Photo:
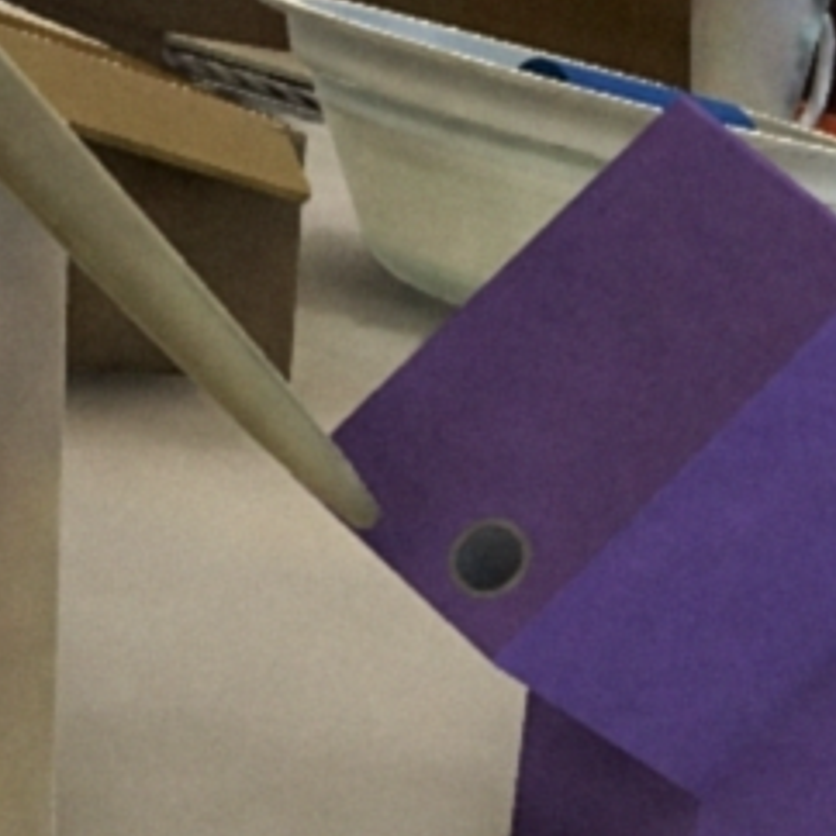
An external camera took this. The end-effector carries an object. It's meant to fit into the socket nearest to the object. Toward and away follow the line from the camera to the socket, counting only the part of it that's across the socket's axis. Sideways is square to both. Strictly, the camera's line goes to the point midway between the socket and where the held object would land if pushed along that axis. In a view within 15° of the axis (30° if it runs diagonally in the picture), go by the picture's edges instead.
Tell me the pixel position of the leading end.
[366, 517]

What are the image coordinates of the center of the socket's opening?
[489, 558]

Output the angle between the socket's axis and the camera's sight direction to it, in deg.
37°

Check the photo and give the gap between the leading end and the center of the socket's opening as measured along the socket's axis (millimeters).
1.9 mm

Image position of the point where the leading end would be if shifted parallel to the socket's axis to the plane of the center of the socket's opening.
[381, 527]

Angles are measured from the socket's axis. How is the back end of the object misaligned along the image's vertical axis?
Tilted up

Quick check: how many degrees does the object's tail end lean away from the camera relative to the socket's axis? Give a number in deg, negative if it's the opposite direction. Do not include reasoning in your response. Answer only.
-9

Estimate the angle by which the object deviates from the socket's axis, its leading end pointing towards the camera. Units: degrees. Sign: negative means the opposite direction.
-9

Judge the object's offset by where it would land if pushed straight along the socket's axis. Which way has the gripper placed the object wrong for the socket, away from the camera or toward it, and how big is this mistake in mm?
Away from the camera, 9.0 mm.

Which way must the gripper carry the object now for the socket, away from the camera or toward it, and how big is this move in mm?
Toward the camera, 9.0 mm.

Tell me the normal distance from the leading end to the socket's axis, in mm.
9.5 mm
